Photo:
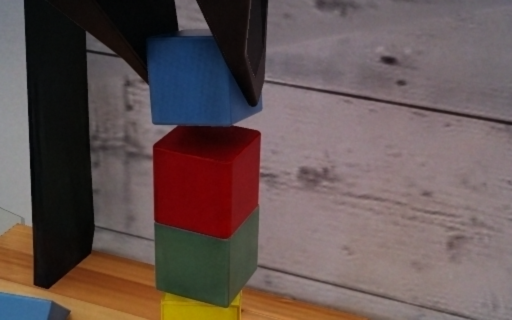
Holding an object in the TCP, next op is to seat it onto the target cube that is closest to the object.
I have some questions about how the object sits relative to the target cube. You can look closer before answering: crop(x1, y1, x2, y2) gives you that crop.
crop(140, 0, 330, 190)
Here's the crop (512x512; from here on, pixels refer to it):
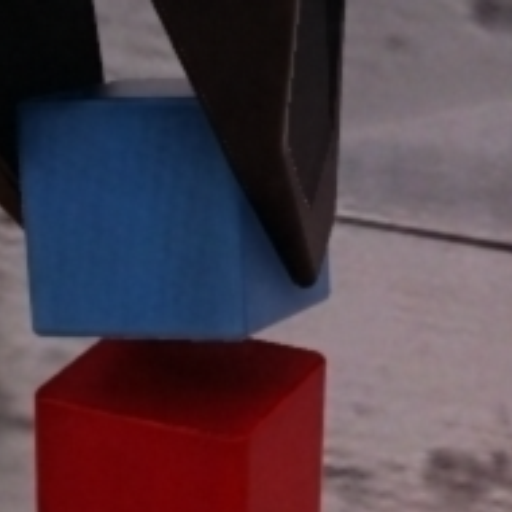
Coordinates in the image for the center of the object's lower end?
[185, 318]
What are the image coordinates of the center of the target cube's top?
[183, 372]
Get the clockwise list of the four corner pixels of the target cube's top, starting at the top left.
[24, 394], [130, 310], [334, 351], [242, 440]
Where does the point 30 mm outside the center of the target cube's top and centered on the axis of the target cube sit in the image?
[185, 148]
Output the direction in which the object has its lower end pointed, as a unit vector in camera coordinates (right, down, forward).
[0.05, 0.98, 0.21]
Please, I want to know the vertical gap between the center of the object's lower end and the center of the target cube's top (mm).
7
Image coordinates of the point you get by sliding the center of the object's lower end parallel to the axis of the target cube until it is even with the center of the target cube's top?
[184, 372]
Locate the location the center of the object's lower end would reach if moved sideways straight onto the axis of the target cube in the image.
[183, 319]
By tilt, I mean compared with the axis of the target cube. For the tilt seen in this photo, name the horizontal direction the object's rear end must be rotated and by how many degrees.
Right, 4°
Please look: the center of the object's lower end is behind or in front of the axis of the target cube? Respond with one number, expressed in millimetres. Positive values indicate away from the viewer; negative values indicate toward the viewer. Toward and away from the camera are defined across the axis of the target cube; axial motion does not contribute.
0
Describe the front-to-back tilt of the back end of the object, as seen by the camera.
Leaning away from the camera
